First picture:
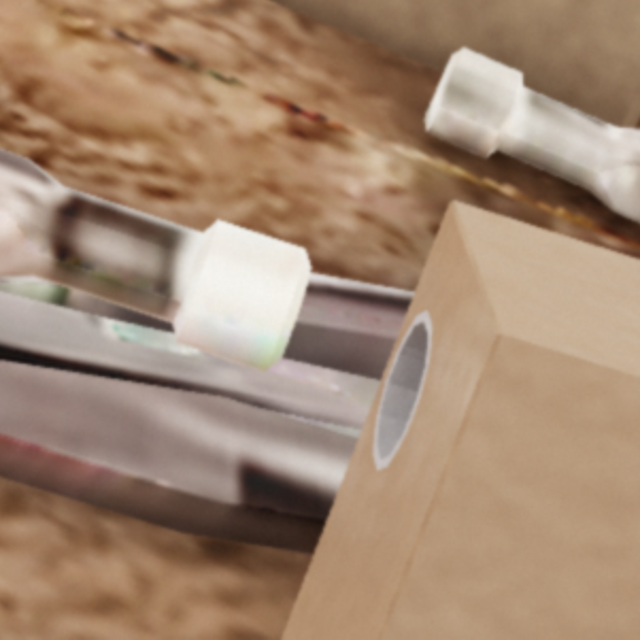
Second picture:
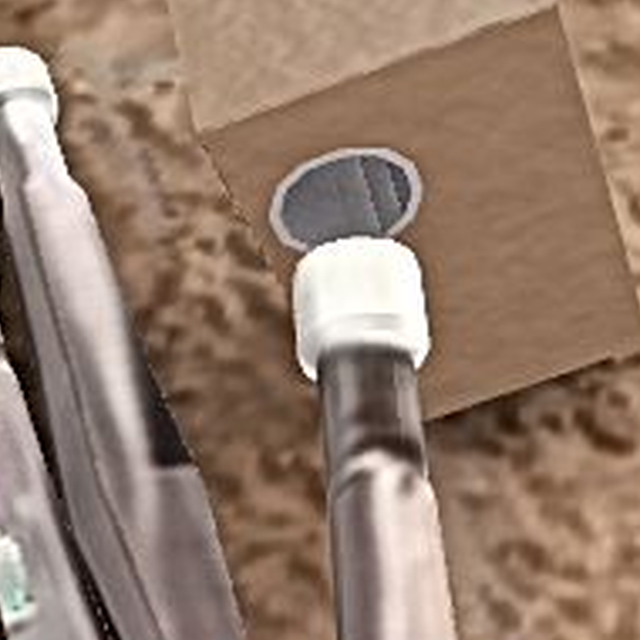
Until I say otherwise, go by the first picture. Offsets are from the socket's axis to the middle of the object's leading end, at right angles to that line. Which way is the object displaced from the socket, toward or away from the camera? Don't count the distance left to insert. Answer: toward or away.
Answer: toward

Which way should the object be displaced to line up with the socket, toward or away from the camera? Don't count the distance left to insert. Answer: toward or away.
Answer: away

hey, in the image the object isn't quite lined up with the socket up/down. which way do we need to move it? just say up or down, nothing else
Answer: down

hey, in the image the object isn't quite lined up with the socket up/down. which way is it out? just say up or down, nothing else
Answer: up

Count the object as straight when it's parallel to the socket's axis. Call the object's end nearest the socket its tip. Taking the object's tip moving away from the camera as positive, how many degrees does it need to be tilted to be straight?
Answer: 7.6°

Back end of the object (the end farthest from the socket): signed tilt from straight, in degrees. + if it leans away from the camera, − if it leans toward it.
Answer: 7.6°
